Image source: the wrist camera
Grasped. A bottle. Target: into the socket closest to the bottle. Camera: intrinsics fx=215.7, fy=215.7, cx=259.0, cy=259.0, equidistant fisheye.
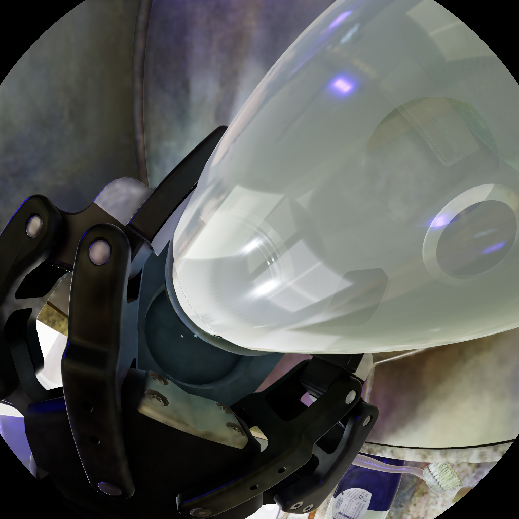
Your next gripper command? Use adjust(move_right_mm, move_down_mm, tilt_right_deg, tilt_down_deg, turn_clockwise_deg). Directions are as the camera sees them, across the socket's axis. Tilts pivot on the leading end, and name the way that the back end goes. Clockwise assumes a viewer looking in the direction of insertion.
adjust(-3.9, 22.6, -3, -5, 0)
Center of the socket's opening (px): [205, 328]
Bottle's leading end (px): [223, 283]
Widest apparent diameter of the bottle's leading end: 118 px
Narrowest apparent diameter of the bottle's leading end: 105 px
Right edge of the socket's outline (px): [259, 333]
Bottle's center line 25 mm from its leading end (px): [247, 271]
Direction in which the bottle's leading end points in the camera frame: [-0.53, 0.30, 0.79]
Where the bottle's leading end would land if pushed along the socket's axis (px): [215, 290]
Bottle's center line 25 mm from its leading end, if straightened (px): [245, 265]
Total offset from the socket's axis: 23.0 mm
